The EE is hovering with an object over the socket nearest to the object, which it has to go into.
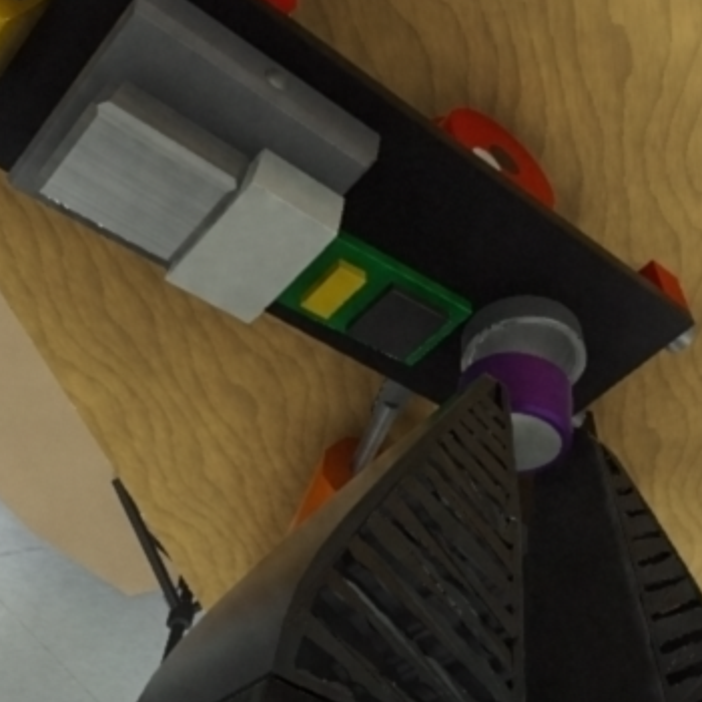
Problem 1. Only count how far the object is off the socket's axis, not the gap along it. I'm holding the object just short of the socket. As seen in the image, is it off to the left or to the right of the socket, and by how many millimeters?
To the left, 2.0 mm
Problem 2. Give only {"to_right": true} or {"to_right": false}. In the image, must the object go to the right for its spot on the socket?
{"to_right": true}
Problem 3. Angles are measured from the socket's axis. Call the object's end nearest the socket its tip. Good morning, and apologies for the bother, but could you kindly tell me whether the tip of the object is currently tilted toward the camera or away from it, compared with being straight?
Toward
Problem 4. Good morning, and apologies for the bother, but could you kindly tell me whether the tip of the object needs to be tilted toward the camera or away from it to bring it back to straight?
Away
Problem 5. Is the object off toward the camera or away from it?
toward
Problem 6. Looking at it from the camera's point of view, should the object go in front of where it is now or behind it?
behind
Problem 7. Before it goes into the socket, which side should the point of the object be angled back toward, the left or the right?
It should be angled back toward the left.
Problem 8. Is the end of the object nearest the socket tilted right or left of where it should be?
right
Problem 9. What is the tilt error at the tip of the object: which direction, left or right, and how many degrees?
Right, 8°
